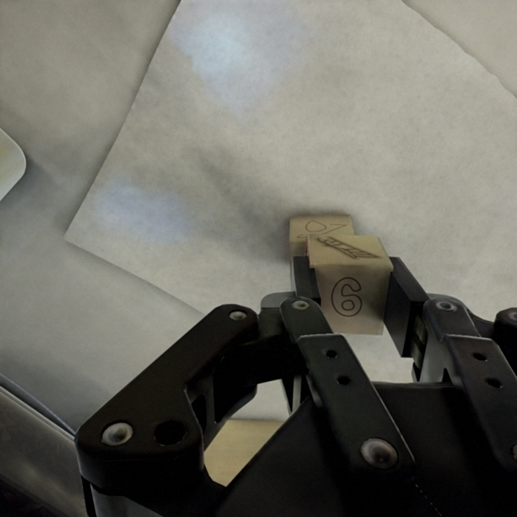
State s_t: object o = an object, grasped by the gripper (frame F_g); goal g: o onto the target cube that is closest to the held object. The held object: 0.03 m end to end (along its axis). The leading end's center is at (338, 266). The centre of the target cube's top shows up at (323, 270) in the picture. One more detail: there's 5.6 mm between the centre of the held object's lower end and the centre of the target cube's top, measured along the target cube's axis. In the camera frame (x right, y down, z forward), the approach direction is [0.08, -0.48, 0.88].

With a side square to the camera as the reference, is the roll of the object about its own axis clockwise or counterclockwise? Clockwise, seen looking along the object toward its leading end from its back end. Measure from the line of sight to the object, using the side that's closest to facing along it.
clockwise
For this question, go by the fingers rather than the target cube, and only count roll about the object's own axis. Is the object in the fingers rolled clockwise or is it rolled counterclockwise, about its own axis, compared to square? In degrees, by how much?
clockwise, 1 degree
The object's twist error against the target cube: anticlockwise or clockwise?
The twist error is clockwise.
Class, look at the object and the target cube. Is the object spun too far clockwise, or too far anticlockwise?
clockwise
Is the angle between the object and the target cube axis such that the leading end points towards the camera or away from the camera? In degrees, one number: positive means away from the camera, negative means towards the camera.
3
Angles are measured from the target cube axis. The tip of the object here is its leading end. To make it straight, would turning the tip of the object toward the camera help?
Yes
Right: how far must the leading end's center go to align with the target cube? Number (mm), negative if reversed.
-7
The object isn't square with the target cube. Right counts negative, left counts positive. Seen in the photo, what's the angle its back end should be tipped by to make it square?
2°
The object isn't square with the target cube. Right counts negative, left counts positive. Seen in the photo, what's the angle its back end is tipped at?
-2°
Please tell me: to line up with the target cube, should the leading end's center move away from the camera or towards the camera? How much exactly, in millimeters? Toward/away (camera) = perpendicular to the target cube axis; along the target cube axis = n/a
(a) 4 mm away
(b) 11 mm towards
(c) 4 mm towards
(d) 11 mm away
a
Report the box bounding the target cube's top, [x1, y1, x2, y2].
[288, 239, 358, 298]
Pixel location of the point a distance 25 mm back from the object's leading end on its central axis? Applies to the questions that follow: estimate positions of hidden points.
(345, 294)
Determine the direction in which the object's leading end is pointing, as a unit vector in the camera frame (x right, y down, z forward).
[0.06, -0.42, 0.91]
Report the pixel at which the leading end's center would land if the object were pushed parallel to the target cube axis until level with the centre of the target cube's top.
(337, 259)
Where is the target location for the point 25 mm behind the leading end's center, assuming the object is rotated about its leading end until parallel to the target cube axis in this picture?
(344, 298)
